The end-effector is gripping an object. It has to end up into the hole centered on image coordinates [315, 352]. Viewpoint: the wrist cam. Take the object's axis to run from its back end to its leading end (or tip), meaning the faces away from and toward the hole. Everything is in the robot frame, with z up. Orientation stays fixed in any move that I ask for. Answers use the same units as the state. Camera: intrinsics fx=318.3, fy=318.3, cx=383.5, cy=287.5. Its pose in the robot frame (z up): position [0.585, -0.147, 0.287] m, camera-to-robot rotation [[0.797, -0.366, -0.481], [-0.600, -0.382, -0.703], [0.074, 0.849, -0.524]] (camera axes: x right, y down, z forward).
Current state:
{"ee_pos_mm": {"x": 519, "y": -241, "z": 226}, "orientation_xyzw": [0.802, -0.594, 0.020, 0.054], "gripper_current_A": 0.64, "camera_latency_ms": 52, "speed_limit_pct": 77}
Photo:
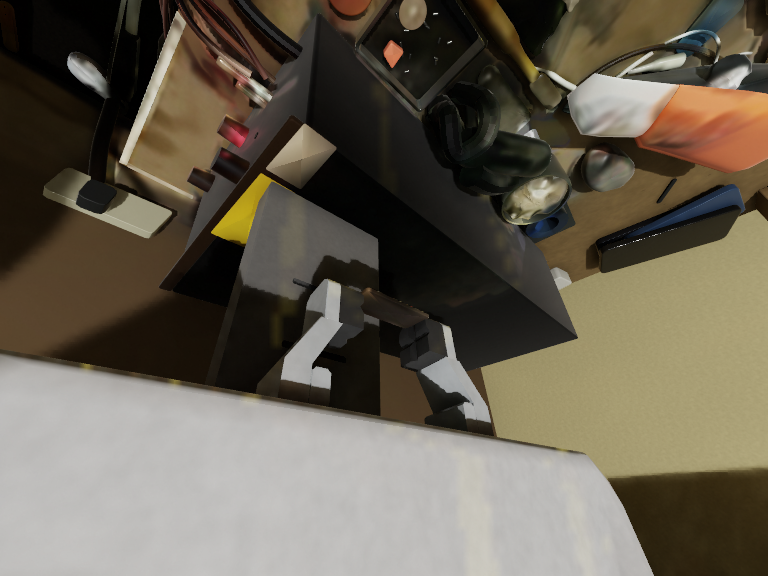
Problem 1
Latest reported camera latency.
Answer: 52 ms
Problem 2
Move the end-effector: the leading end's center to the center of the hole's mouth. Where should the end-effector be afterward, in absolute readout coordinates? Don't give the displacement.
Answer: {"x": 487, "y": -238, "z": 233}
